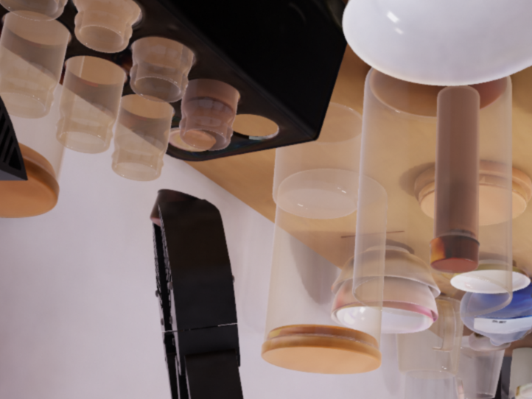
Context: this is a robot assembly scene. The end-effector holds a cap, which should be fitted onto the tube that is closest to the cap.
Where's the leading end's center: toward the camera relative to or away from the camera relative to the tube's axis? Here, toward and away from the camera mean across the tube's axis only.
Toward
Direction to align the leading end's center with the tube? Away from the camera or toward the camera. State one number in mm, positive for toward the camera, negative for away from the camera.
-1.8
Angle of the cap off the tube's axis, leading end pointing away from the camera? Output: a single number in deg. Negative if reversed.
-10
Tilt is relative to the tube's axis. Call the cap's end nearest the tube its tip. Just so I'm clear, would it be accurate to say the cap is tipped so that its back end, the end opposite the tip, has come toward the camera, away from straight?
No
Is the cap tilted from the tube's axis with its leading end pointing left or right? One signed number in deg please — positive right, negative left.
11
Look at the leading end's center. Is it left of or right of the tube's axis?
Left
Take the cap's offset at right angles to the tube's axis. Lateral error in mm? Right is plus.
-4.1 mm
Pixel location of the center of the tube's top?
(204, 139)
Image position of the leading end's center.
(188, 200)
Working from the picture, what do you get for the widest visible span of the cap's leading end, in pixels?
63 px
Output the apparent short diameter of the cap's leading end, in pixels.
13 px
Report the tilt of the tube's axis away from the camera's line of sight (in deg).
64°
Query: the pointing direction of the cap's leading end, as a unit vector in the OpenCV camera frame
[0.28, -0.94, 0.21]
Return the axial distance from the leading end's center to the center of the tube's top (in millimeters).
35.7 mm
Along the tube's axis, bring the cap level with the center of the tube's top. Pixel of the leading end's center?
(196, 137)
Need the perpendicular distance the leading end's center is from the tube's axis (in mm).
4.5 mm
